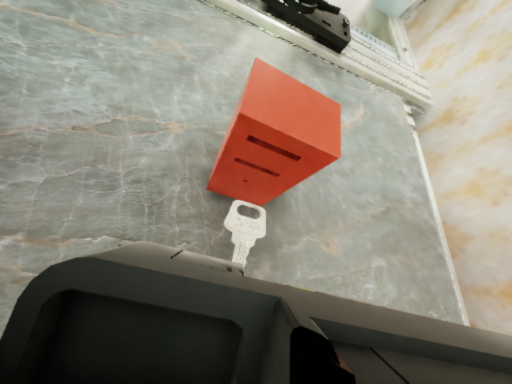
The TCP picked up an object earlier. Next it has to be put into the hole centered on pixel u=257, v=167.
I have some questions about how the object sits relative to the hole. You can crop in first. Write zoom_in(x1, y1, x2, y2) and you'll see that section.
zoom_in(190, 150, 360, 320)
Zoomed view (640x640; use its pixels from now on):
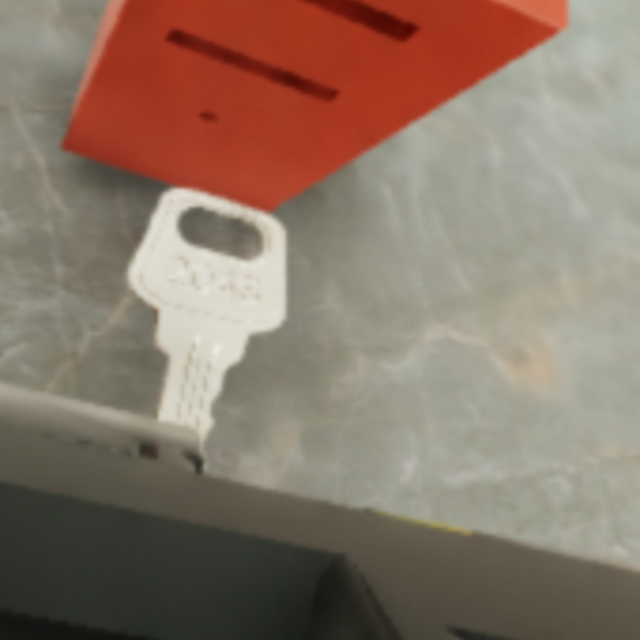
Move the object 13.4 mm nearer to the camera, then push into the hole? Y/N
Yes. It's already straight, so go ahead.
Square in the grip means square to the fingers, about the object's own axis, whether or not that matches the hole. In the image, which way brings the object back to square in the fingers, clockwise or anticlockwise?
anticlockwise
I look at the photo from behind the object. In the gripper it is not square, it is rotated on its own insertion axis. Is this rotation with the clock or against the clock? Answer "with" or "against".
with
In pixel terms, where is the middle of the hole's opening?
(254, 66)
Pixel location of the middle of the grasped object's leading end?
(227, 201)
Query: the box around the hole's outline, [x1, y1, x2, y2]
[164, 27, 341, 102]
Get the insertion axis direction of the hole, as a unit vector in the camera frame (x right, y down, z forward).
[0.18, -0.90, 0.40]
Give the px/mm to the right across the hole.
6.6
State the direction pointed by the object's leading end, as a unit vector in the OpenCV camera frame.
[0.18, -0.90, 0.40]
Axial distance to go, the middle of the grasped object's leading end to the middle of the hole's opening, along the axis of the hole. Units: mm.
17.2 mm
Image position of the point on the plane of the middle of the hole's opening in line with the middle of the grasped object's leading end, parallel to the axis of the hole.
(247, 107)
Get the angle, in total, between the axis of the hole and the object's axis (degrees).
0
